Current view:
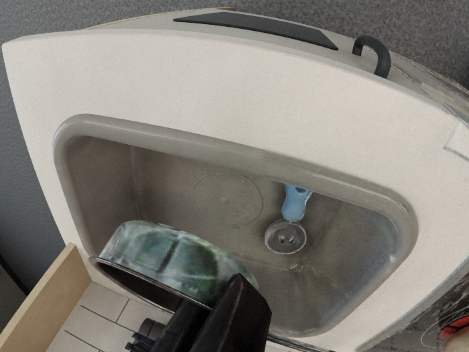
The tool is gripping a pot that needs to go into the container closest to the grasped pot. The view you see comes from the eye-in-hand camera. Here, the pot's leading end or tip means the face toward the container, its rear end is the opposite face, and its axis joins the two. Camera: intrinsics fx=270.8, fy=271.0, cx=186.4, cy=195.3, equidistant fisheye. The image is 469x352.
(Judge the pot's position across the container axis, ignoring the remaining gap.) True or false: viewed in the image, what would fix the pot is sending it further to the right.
True
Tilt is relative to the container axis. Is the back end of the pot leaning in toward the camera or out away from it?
away
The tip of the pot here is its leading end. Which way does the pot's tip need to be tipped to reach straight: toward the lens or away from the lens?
Away from the lens, by 16°.
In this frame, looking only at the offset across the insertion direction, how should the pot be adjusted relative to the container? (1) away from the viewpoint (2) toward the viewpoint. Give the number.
1
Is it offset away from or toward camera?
Toward
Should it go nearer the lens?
No
